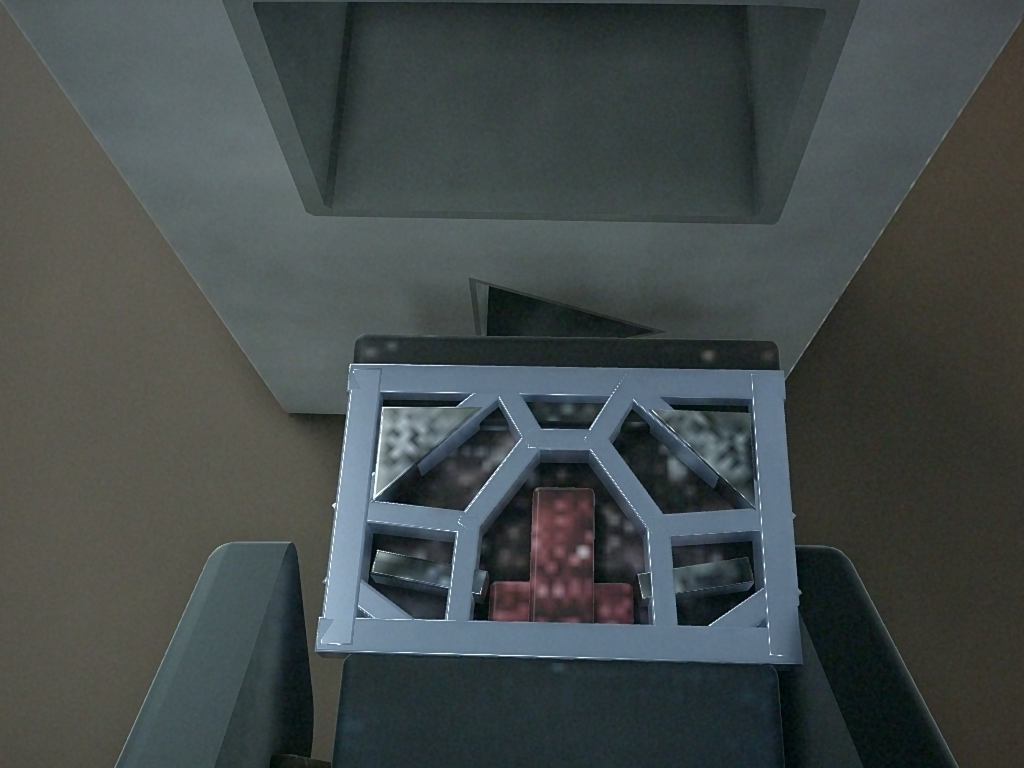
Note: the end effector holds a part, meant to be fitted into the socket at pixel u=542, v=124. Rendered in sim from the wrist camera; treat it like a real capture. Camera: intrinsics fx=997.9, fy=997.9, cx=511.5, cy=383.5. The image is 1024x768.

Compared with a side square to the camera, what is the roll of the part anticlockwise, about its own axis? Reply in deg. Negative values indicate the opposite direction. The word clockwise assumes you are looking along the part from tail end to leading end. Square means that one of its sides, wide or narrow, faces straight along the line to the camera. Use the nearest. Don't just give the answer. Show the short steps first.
Across its leading end, its midline runs from [370, 379] to [759, 387]
Square to the camera, that would run from [371, 382] to [760, 384]
So it's rolled about 2° clockwise
Answer: -2
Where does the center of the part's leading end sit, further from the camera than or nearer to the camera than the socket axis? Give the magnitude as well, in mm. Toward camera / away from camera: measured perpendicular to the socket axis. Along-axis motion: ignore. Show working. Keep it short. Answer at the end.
Leading end at [564, 383], socket at [542, 124]
Gap along the axis ≈ 11.4 mm
Pushed straight in, it lands at [565, 271]
Its miss has a component of 144.0 px further from the camera
Scale that way ≈ 6.26 px/mm
Offset = 144.0 / 6.26 = 23.0 mm
Answer: Further, 23.0 mm
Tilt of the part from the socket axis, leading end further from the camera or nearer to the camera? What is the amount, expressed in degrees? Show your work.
If it were straight, the part would be seen about 69° from end-on
It's seen about 68° from end-on
Its tail end leans 69 - 68 = 1° nearer to the camera, so its leading end points further from the camera
Answer: Further, 1 degree
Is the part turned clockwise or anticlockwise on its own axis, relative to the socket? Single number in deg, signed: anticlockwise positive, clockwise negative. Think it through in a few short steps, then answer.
Across its leading end, its midline runs from [370, 379] to [759, 387]
Matched to the socket, that would run from [370, 380] to [759, 386]
So it's rolled about 0°
Answer: 0
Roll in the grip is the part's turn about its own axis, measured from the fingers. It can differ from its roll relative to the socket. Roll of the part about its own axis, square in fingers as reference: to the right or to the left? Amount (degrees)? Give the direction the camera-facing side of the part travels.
0 degrees
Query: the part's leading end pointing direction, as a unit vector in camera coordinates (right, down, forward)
[0.02, -0.93, 0.37]
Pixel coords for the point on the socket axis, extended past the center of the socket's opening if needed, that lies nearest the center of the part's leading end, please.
[538, 263]
